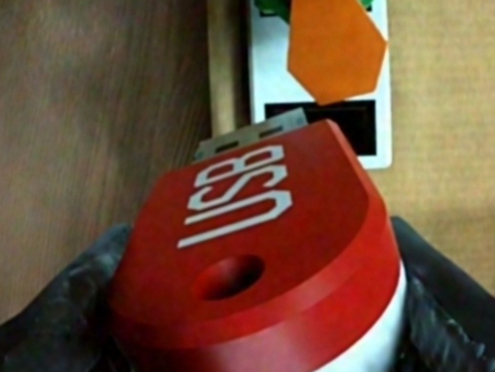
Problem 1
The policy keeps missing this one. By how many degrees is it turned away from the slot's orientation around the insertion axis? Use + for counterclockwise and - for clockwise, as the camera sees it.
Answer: 16.4°
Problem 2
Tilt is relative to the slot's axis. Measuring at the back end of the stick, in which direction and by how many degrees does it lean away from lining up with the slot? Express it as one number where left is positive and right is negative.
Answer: -8.4°
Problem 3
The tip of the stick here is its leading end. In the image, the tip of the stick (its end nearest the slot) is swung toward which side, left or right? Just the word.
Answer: left
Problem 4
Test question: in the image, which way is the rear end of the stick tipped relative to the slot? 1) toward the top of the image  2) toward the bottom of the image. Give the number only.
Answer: 2
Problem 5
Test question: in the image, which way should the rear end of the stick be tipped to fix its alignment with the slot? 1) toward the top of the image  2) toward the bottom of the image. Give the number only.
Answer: 1
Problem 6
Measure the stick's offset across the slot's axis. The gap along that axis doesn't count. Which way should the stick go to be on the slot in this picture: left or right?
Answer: right
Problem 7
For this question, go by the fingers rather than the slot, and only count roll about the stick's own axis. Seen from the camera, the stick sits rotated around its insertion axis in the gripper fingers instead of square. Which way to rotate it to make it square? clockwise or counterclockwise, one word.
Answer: clockwise
